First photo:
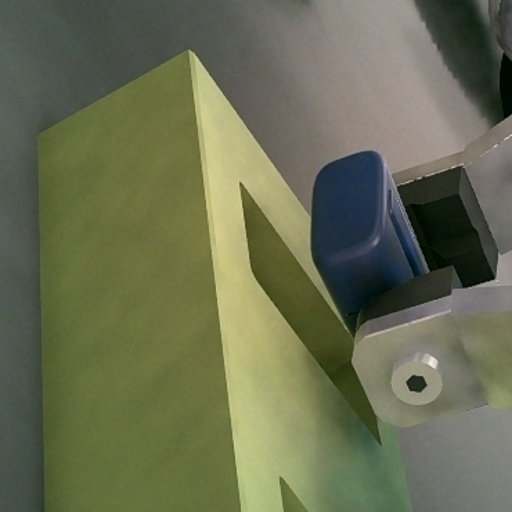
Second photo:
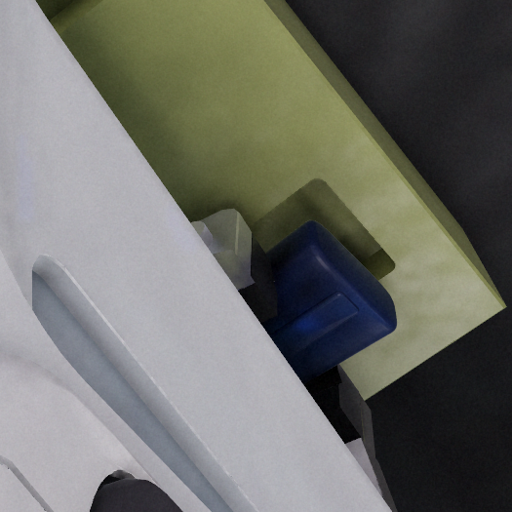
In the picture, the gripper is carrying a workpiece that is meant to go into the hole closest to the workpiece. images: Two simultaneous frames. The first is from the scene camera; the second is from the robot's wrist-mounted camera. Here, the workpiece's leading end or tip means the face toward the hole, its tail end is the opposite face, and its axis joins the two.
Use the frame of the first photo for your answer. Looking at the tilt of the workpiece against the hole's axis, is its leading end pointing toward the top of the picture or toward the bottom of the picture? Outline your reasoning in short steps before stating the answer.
Leading end at (347, 296)
10 mm back along its center line: (405, 281)
If it were straight, that would be at (400, 268)
The difference has a component of 14.1 px toward the bottom of the picture
At about 6.13 px/mm, that's 14.1 / 6.13 = 2.3 mm
Its tail end leans asin(2.3 / 10) = 13° that way, so its leading end points toward the top of the picture
Answer: up
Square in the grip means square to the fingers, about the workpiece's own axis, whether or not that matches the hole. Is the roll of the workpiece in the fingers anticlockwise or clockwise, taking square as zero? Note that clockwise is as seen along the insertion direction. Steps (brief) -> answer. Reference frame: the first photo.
Across its leading end, its midline runs from (307, 215) to (386, 374)
Square in the fingers, that would run from (309, 200) to (385, 389)
So it's rolled about 13° anticlockwise
Answer: anticlockwise
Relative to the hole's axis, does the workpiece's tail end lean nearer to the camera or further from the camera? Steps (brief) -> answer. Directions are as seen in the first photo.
If it were straight, the workpiece would be seen about 78° from end-on
It's seen about 76° from end-on
Its tail end leans 78 - 76 = 2° nearer to the camera, so its leading end points further from the camera
Answer: nearer
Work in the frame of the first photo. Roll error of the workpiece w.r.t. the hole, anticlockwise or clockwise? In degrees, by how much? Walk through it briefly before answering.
Across its leading end, its midline runs from (307, 215) to (386, 374)
Matched to the hole, that would run from (307, 208) to (386, 381)
So it's rolled about 6° anticlockwise
Answer: 6 degrees anticlockwise
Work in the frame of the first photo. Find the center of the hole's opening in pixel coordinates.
(310, 315)
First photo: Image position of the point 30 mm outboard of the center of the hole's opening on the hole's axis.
(469, 229)
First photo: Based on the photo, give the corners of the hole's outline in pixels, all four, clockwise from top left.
(238, 178), (364, 352), (383, 453), (251, 273)
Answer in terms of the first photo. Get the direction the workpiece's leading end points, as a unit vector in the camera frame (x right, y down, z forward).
[-0.94, 0.25, 0.24]
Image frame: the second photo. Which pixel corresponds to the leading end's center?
(279, 305)
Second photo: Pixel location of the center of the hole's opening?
(274, 283)
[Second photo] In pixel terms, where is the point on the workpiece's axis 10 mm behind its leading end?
(277, 336)
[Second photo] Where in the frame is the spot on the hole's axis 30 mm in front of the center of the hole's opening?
(305, 381)
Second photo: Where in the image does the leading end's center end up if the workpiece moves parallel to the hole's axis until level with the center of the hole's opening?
(273, 284)
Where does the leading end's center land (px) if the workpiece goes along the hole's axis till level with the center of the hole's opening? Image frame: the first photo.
(311, 316)
